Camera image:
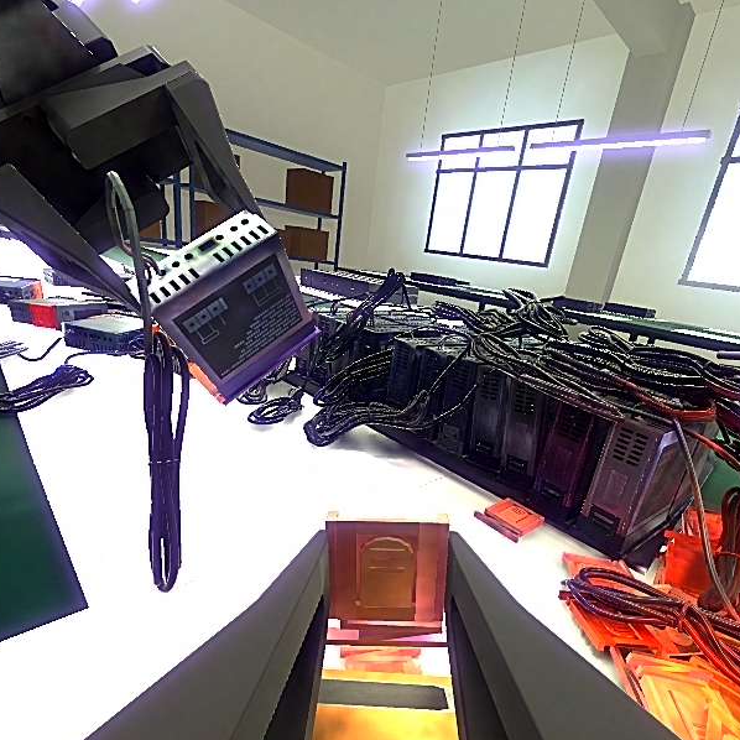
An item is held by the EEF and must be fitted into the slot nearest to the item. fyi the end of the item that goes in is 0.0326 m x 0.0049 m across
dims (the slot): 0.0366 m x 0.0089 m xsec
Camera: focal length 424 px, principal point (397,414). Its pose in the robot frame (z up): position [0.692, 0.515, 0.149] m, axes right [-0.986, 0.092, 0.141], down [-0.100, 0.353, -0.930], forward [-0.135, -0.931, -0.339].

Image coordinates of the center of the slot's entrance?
(377,693)

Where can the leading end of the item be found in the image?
(384,640)

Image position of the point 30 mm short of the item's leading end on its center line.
(387,539)

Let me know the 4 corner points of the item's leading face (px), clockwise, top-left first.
(323,632), (446,635), (448,648), (320,645)

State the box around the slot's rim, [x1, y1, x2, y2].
[304, 677, 449, 710]

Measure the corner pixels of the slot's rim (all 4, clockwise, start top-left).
(309,677), (443,686), (449,710), (304,702)

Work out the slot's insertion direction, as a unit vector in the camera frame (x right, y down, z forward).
[-0.11, 0.99, 0.05]

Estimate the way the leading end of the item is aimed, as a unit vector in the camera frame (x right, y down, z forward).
[-0.03, 0.96, 0.29]

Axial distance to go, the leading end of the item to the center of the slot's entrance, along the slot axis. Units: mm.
15 mm

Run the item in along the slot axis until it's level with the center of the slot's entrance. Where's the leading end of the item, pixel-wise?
(379,694)

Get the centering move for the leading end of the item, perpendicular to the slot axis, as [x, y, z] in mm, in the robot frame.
[0.4, -0.2, -0.1]

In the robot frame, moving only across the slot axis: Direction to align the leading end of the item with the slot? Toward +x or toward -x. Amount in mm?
0 mm

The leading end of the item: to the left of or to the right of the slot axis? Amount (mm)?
0 mm

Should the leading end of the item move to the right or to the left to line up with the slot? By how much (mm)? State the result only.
0 mm

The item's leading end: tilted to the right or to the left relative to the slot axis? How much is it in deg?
Right, 4°

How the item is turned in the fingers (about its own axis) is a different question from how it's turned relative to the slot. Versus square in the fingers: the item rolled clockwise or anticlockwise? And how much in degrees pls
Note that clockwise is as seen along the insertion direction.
Clockwise, 1°

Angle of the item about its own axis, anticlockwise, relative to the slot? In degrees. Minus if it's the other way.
-2

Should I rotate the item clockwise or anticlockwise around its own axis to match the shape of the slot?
Anticlockwise

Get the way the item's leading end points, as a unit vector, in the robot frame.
[-0.11, 0.07, -0.99]

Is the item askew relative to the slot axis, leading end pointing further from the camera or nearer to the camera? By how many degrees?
Further, 14°

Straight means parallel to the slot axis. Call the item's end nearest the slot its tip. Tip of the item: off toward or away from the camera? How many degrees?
Away, 14°

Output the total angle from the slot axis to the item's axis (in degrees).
14°
